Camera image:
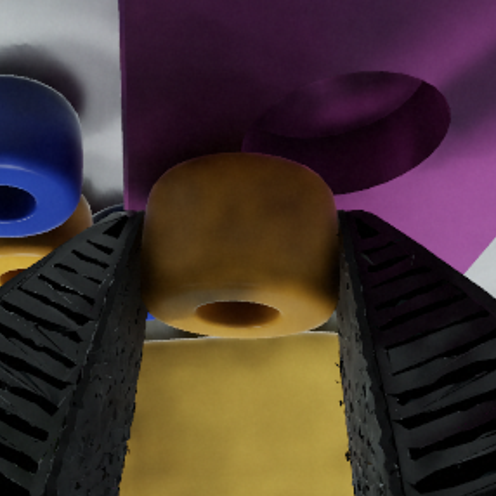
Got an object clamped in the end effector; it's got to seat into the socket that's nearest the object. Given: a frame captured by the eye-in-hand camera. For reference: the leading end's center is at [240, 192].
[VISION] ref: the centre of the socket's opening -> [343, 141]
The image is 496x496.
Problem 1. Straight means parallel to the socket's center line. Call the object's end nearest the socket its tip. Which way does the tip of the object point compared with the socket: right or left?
Right

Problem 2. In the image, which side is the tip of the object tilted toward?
Right

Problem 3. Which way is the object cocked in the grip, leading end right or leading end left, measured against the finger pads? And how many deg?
0°

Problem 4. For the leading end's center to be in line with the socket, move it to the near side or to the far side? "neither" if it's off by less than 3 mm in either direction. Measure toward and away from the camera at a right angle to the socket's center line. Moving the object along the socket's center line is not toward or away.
near side

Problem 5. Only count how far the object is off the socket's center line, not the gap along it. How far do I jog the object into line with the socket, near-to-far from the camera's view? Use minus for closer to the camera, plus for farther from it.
-4.7 mm

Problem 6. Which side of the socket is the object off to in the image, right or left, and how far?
Left, 15.7 mm

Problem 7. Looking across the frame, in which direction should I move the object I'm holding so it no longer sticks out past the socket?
To the right.

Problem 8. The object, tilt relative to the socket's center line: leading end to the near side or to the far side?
near side

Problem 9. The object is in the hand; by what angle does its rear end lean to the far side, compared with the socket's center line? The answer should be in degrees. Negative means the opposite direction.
+4
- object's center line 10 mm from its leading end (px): [239, 254]
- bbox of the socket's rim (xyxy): [241, 71, 450, 196]
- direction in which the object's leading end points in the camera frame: [0.07, -0.91, 0.41]
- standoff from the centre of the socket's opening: 2.4 mm
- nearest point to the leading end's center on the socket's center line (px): [346, 155]
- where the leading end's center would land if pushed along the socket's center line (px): [239, 178]
